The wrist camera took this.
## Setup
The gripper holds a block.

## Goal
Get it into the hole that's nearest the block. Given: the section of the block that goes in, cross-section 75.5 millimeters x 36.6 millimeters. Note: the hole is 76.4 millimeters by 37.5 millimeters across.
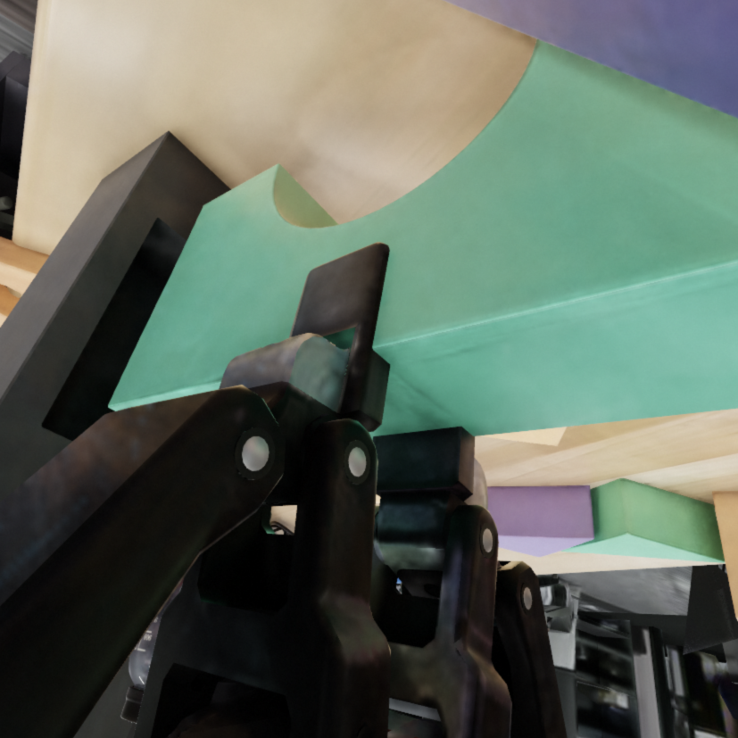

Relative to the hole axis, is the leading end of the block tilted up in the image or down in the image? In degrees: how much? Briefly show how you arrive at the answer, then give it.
Leading end at (206, 324)
50 mm back along its center line: (325, 284)
If it were straight, that would be at (325, 282)
The difference has a component of 1.4 px down in the image
At about 3.79 px/mm, that's 1.4 / 3.79 = 0.4 mm
Its tail end leans asin(0.4 / 50) = 0° that way
Final answer: 0 degrees
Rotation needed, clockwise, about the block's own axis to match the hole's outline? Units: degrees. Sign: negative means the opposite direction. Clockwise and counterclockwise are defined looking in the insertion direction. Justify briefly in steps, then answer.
Across its leading end, its midline runs from (160, 292) to (247, 352)
Matched to the hole, that would run from (161, 291) to (246, 353)
So it's rolled about 1° counterclockwise
Final answer: 1
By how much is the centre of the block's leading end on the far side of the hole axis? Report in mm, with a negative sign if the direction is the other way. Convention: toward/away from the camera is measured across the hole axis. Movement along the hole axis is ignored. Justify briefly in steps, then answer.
Leading end at (206, 324), hole at (157, 339)
Gap along the axis ≈ 12.1 mm
Pushed straight in, it lands at (183, 332)
Its miss has a component of 27.0 px away from the camera
Scale that way ≈ 2.61 px/mm
Offset = 27.0 / 2.61 = 10.3 mm
Final answer: 10.3
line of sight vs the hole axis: 35 degrees
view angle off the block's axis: 40 degrees
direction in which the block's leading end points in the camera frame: [-0.78, 0.24, 0.58]
